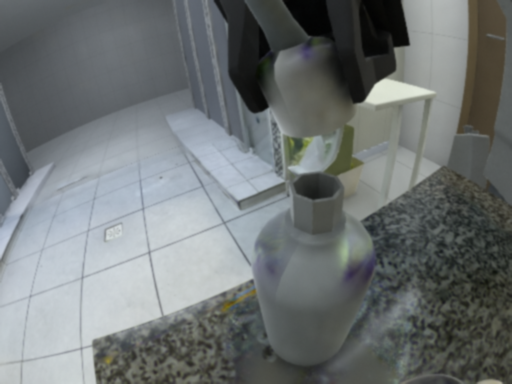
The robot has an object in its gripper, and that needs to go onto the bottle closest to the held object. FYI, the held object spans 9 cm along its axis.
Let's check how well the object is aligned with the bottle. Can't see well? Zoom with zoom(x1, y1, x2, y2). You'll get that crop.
zoom(190, 0, 470, 280)
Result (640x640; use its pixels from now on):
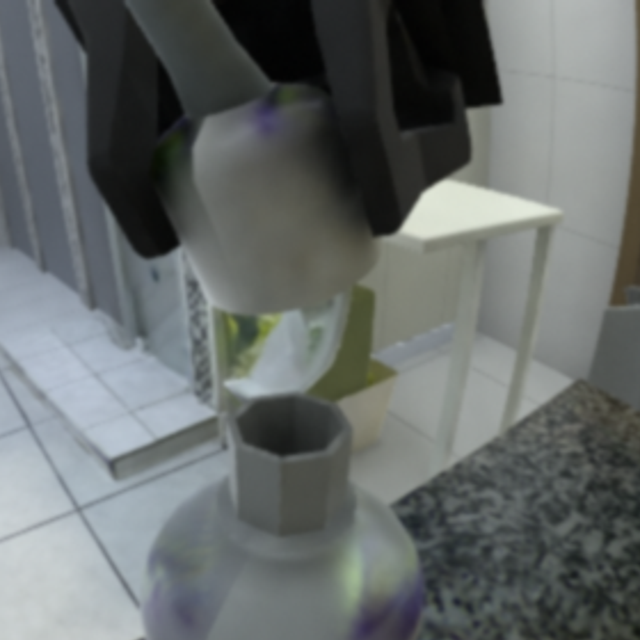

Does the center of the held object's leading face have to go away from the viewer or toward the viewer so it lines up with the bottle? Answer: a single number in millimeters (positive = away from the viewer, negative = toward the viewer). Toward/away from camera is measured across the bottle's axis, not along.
-0.3

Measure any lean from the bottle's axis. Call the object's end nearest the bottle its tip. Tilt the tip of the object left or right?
Left

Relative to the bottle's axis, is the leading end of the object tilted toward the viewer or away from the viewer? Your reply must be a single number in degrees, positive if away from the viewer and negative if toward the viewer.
10

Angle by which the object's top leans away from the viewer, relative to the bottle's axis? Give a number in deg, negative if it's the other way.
-10
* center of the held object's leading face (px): [290, 260]
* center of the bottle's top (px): [289, 423]
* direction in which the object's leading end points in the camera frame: [0.41, 0.68, 0.61]
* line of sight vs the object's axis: 63 deg
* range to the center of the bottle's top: 8.8 cm
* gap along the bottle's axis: 26.0 mm
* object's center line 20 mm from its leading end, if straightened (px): [282, 110]
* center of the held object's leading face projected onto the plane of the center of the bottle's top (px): [291, 422]
